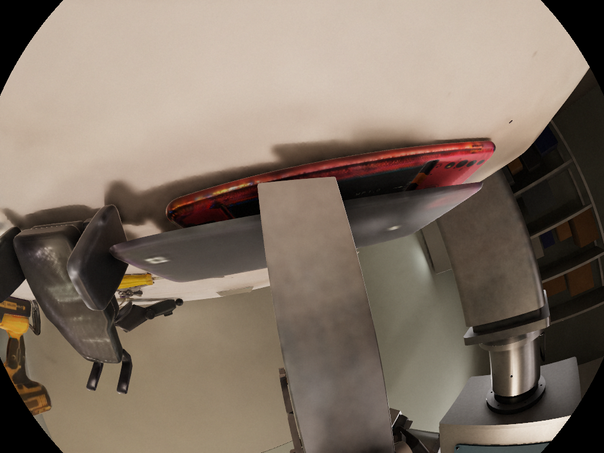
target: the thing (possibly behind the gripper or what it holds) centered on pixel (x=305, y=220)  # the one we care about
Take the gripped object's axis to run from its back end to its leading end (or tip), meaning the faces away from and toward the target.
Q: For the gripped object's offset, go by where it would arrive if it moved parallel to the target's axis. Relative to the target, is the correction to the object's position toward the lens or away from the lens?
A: Away from the lens
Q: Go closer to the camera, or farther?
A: Farther.
